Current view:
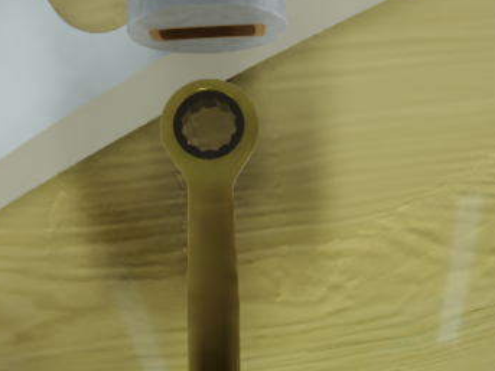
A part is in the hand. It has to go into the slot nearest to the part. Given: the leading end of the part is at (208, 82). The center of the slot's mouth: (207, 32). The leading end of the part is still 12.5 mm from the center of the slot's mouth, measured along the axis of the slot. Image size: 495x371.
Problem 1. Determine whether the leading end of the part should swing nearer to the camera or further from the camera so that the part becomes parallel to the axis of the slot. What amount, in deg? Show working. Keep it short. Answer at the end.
If it were straight, the part would be seen about 78° from end-on
It's seen about 70° from end-on
Its tail end leans 78 - 70 = 8° nearer to the camera, so its leading end points further from the camera
Answer: nearer, 8 deg

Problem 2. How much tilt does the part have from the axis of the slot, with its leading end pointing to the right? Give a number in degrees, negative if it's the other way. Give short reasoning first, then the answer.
Leading end at (208, 82)
50 mm back along its center line: (213, 306)
If it were straight, that would be at (215, 301)
The difference has a component of 2.1 px to the left
At about 4.51 px/mm, that's 2.1 / 4.51 = 0.5 mm
Its tail end leans asin(0.5 / 50) = 1° that way, so its leading end points to the right
Answer: +1

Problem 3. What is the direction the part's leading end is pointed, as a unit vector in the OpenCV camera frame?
[-0.02, -0.99, 0.12]

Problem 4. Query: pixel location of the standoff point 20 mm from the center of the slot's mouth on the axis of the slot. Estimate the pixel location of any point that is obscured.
(210, 115)

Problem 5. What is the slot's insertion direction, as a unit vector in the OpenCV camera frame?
[-0.03, -1.00, -0.02]

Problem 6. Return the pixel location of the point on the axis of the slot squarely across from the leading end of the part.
(209, 83)

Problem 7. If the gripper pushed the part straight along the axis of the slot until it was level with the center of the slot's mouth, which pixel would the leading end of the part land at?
(206, 30)
